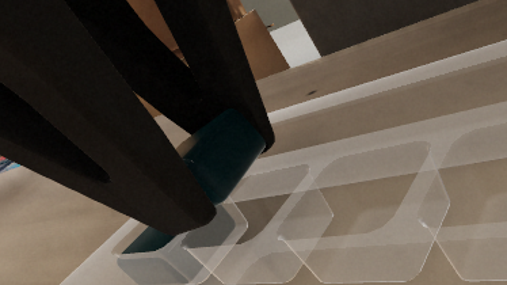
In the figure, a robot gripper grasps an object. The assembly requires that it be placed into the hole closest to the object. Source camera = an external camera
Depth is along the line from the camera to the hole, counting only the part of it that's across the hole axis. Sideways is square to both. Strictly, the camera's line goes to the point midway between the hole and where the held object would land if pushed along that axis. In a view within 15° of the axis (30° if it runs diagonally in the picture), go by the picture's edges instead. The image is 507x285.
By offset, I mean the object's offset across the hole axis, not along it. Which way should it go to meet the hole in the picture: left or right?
Right
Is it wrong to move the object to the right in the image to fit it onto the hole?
No
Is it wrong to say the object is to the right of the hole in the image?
Yes
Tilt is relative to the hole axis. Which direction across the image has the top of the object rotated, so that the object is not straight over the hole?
Left
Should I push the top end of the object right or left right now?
Right
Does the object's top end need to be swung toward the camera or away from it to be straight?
The top end needs to be swung toward the camera.
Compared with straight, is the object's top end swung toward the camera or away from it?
The top end is swung away from the camera.
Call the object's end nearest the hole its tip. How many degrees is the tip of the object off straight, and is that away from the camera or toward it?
6.7°, toward the camera
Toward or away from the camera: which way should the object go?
Toward the camera
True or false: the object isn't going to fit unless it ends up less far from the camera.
True
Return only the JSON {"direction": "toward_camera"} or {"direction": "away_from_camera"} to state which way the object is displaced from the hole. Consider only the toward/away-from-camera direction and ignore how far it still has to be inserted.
{"direction": "away_from_camera"}
